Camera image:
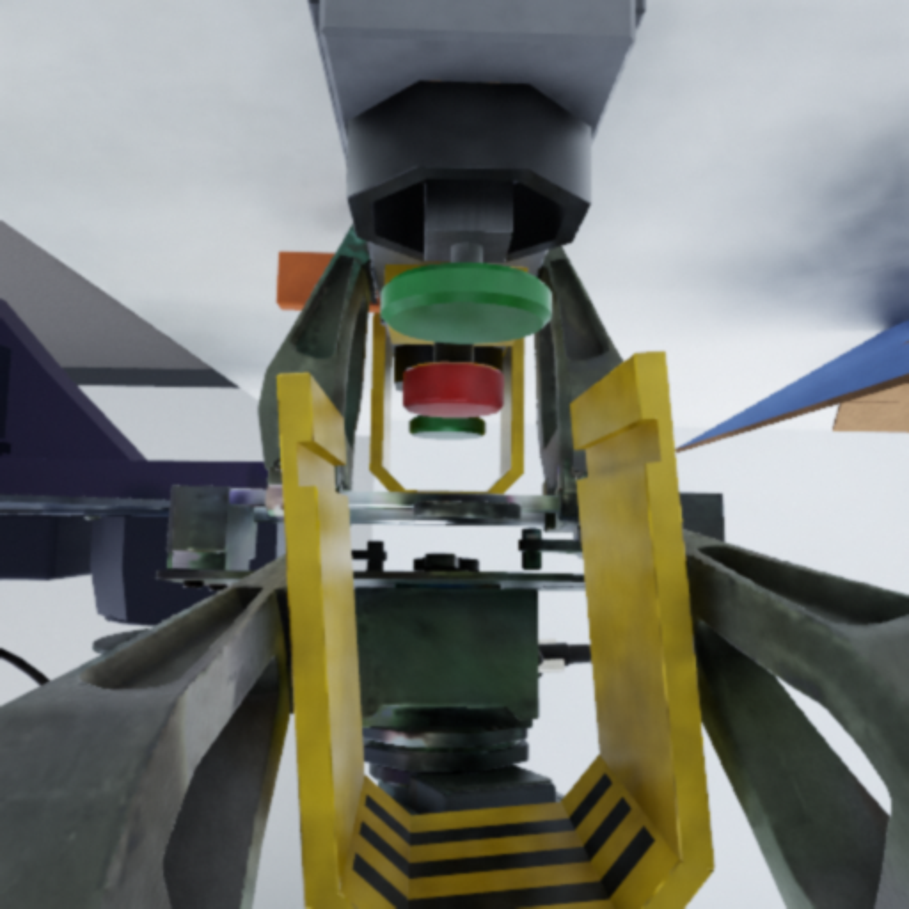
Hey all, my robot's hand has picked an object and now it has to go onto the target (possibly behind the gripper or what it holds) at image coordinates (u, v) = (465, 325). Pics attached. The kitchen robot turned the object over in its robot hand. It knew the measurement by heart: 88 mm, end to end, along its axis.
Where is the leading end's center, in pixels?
(464, 390)

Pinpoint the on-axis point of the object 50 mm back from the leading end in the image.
(484, 668)

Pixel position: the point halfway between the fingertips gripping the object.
(477, 585)

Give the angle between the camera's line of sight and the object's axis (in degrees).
80.5°

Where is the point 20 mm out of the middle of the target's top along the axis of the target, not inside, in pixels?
(464, 430)

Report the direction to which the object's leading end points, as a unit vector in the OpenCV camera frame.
[-0.07, -0.99, 0.08]

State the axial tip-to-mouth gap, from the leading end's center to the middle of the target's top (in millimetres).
13.0 mm

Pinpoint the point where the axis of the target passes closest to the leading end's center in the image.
(464, 393)

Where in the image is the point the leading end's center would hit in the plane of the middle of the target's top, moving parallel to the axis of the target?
(465, 320)

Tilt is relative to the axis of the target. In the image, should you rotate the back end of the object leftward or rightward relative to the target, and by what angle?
Leftward, 4.8°

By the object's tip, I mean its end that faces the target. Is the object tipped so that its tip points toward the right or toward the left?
Its tip points toward the left.

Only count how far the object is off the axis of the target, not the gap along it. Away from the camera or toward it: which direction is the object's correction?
Away from the camera.

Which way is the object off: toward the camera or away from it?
Toward the camera, 3.2 mm.

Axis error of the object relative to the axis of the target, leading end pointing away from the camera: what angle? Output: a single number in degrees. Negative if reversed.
-0.8

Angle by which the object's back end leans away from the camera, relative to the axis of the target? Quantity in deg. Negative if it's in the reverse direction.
0.8

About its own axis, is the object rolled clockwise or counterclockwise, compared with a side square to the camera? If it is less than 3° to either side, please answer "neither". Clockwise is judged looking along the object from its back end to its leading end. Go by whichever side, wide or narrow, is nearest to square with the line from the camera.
Clockwise

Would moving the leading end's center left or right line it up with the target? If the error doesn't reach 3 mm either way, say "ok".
ok
